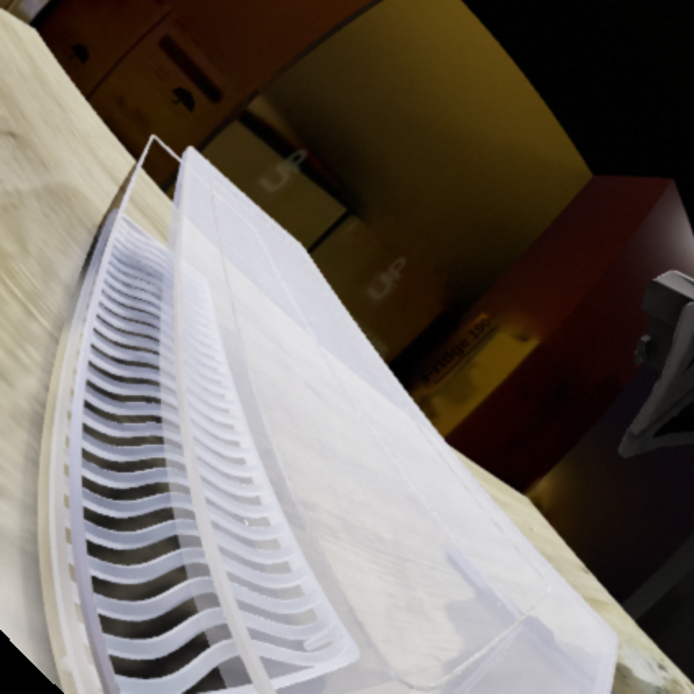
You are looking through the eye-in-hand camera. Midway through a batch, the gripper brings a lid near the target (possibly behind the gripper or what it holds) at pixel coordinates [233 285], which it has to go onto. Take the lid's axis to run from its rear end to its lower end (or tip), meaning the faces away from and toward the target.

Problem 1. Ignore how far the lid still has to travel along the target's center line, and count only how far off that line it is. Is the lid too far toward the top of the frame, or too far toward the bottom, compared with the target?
Too far toward the bottom
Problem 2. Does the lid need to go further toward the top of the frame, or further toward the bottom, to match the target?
Further toward the top
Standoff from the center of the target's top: 6.7 mm
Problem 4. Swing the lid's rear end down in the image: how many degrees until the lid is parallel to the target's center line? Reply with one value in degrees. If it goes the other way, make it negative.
1
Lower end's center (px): (294, 328)
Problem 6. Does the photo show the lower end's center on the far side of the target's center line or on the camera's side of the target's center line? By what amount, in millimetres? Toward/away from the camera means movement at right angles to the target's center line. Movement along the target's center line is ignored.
Camera's side, 7.1 mm
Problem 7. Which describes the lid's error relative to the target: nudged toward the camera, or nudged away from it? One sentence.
It's nudged toward the camera.
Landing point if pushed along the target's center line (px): (282, 341)
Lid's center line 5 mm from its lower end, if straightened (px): (304, 318)
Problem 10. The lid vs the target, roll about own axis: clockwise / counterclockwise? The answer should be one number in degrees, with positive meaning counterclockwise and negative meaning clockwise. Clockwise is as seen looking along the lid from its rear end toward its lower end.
-3
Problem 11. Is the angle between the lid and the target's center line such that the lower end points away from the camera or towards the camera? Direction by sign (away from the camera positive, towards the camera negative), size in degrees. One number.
1
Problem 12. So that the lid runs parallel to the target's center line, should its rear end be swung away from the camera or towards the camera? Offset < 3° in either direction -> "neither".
neither
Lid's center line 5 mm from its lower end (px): (303, 318)
